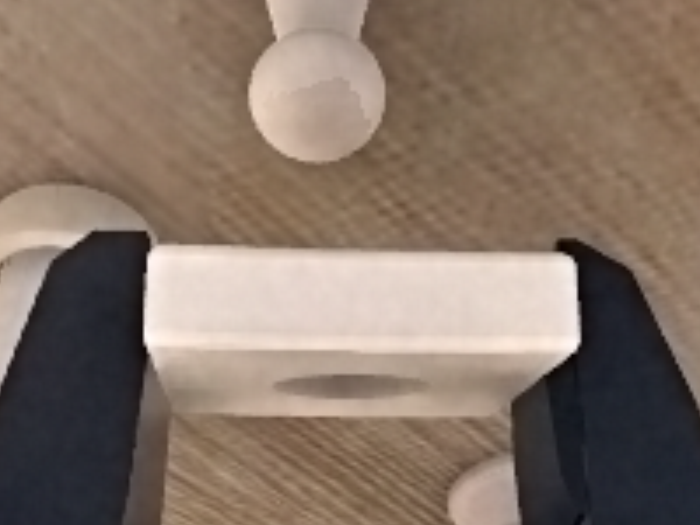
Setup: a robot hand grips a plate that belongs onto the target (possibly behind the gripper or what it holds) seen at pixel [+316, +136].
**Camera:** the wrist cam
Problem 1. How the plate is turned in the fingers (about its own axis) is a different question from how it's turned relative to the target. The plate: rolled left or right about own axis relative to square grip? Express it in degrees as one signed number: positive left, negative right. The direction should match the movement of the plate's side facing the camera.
-2.7
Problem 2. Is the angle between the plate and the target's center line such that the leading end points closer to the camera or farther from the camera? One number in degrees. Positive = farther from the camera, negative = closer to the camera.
-29.2
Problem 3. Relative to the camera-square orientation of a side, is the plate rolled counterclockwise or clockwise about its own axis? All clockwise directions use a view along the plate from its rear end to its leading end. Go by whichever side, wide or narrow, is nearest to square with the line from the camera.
Clockwise
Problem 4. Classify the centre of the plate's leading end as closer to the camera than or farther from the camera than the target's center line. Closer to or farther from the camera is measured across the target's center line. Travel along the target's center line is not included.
Closer
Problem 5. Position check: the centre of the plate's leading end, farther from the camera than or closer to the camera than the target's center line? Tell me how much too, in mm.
4.8 mm closer
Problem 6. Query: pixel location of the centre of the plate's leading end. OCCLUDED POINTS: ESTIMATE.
[348, 301]
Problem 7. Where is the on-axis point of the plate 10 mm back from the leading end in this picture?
[348, 386]
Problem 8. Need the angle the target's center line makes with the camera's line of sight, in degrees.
39.2
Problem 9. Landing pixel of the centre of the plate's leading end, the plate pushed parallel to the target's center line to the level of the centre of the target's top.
[343, 109]
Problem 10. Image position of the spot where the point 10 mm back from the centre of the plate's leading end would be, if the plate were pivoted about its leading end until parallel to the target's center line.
[349, 367]
